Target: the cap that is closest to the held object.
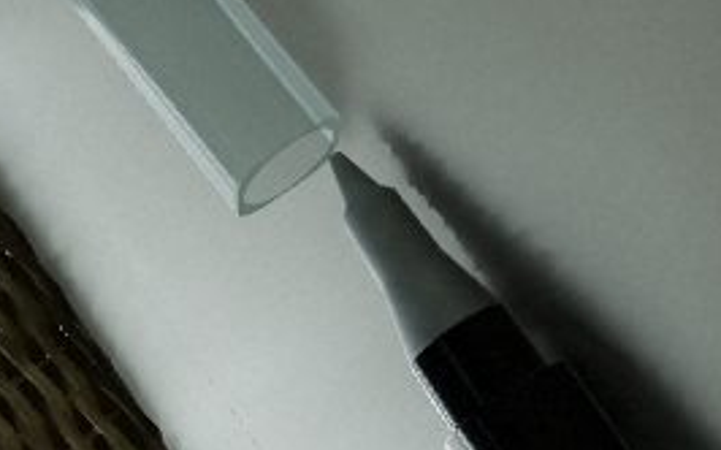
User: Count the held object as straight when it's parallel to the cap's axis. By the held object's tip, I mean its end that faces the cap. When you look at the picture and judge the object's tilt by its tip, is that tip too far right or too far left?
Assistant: The tip is too far right.

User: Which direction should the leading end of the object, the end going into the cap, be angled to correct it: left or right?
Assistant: left
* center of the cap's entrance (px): [288, 167]
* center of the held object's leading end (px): [332, 152]
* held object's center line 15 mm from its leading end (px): [438, 308]
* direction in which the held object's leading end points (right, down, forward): [-0.54, -0.80, 0.27]
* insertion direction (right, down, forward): [-0.61, -0.75, 0.23]
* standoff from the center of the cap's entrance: 2 mm
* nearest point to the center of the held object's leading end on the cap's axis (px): [302, 184]
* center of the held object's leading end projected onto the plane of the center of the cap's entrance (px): [317, 135]
